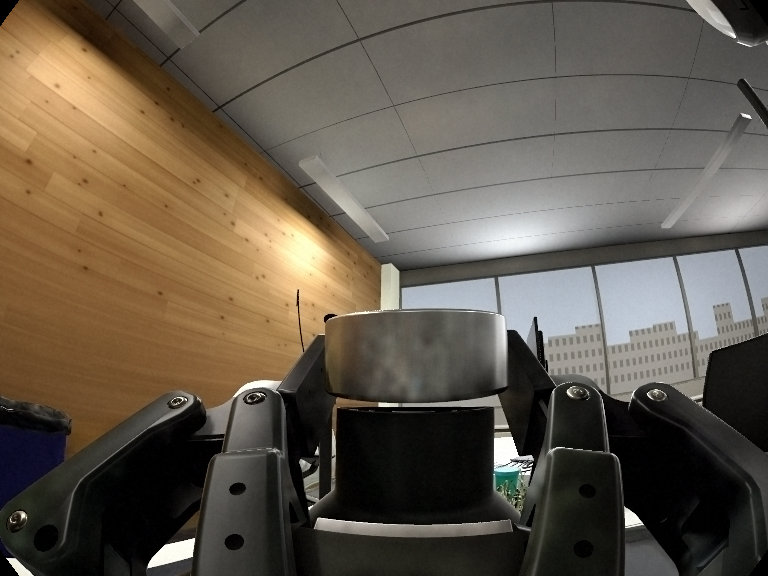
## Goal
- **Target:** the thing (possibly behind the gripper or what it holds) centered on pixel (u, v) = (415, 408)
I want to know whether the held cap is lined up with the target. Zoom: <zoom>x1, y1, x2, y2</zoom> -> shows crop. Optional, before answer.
<zoom>290, 220, 570, 500</zoom>
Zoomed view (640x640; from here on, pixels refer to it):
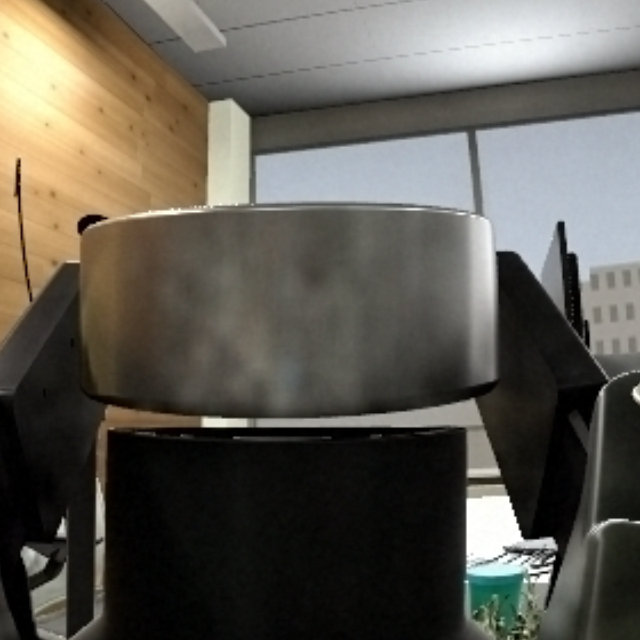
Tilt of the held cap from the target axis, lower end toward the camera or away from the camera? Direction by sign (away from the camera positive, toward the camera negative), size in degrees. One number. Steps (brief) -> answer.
Lower end at (290, 394)
20 mm back along its center line: (288, 249)
If it were straight, that would be at (289, 251)
The difference has a component of 3.4 px toward the camera
At about 1.53 px/mm, that's 3.4 / 1.53 = 2.2 mm
Its upper end leans asin(2.2 / 20) = 6° that way, so its lower end points away from the camera
Answer: 6
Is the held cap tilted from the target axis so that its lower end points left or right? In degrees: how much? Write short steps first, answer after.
Lower end at (290, 394)
20 mm back along its center line: (288, 249)
If it were straight, that would be at (289, 251)
The difference has a component of 1.6 px left
At about 7.19 px/mm, that's 1.6 / 7.19 = 0.2 mm
Its upper end leans asin(0.2 / 20) = 1° that way, so its lower end points right
Answer: 1° right
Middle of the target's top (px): (287, 431)
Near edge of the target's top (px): (286, 439)
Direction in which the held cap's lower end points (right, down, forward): [0.00, 0.97, -0.23]
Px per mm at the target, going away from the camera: 0.2
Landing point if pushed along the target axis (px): (289, 432)
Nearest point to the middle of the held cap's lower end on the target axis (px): (287, 394)
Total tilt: 6°
